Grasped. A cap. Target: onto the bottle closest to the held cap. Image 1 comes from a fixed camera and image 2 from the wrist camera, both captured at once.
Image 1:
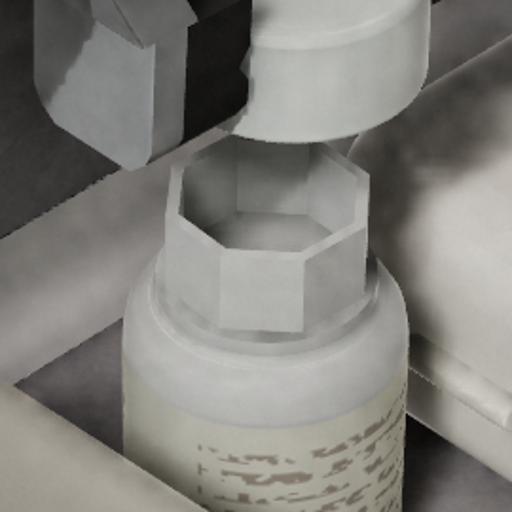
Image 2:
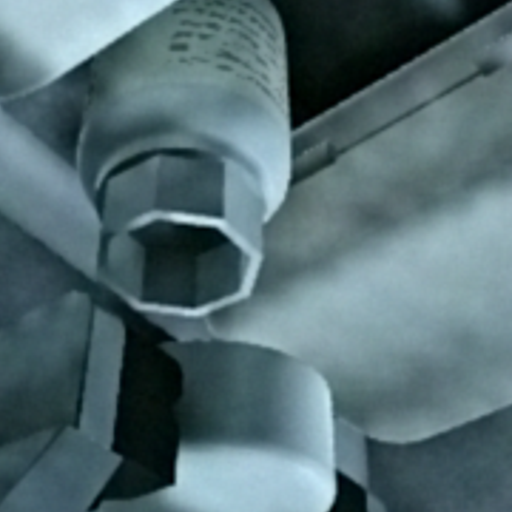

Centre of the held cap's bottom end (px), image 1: (292, 61)
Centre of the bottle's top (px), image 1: (268, 195)
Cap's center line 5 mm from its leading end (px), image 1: (293, 24)
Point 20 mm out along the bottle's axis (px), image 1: (271, 53)
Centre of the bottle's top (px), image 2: (177, 266)
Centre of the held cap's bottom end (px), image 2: (211, 401)
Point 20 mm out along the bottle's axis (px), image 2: (169, 388)
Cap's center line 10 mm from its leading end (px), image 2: (209, 472)
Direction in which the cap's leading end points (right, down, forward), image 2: [0.02, -0.67, 0.74]
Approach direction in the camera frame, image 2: [0.02, -0.67, 0.75]
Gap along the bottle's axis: 22.9 mm
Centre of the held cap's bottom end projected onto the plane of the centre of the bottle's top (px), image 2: (215, 260)
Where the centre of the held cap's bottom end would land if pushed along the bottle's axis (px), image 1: (288, 224)
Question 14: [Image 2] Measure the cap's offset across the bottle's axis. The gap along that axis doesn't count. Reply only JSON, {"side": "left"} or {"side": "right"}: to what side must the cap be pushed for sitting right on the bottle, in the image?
{"side": "left"}
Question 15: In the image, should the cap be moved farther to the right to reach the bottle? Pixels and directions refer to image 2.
No
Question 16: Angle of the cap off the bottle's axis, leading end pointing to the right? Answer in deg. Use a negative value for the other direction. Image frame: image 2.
-0.1
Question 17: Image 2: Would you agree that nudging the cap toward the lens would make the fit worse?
Yes
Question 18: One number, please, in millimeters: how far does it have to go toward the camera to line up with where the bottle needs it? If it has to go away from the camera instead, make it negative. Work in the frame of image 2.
-1.9 mm
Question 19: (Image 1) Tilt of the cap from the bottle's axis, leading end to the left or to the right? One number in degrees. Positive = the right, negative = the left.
0.3
